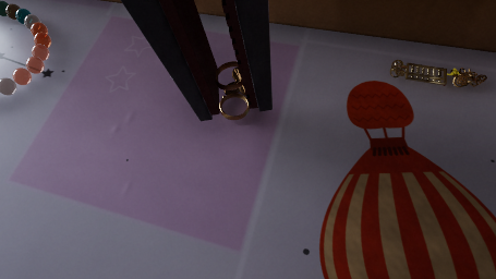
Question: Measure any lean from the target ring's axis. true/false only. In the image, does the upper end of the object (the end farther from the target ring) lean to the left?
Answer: true
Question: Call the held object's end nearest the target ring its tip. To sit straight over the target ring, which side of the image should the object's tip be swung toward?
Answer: Left
